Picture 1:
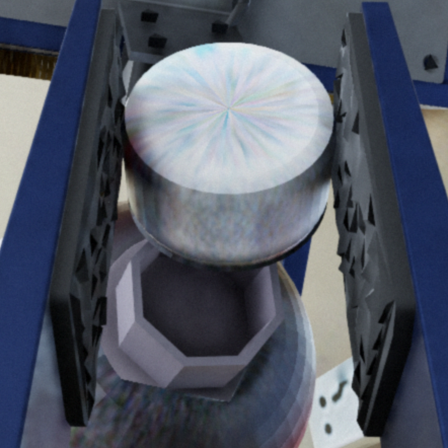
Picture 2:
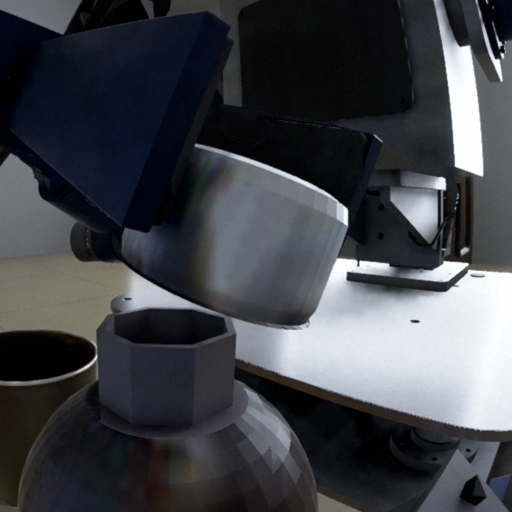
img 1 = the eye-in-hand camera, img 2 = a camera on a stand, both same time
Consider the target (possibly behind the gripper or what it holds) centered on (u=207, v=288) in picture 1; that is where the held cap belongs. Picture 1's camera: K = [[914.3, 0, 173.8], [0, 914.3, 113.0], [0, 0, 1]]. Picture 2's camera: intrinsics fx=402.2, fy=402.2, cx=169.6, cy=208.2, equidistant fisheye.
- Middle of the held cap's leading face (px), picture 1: [227, 187]
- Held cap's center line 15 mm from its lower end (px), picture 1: [227, 124]
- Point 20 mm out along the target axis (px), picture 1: [244, 242]
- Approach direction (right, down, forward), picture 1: [-0.23, 0.49, 0.84]
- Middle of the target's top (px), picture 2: [167, 323]
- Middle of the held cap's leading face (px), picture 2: [214, 284]
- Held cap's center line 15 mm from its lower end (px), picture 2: [249, 194]
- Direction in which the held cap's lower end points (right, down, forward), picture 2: [-0.34, 0.94, 0.05]
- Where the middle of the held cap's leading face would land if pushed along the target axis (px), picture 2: [213, 343]
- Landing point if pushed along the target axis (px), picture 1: [210, 211]
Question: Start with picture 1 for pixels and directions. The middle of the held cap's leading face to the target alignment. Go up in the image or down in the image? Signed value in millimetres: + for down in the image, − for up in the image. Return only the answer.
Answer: 13.5
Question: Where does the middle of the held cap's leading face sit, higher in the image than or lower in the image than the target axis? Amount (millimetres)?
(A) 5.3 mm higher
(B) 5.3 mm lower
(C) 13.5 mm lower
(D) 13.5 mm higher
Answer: D
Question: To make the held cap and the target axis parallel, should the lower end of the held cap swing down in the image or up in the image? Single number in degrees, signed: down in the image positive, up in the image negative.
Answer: -14
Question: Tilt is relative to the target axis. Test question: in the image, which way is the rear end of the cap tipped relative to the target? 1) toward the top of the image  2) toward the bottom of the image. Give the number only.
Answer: 1
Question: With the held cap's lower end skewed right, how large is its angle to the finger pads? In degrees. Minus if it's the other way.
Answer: 1
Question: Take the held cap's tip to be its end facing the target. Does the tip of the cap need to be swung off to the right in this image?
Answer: No.
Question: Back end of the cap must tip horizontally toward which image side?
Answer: Right
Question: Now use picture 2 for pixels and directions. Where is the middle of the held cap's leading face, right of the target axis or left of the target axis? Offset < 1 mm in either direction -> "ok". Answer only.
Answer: Right
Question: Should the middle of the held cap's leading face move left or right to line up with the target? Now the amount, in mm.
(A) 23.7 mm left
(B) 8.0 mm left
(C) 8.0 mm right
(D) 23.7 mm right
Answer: B
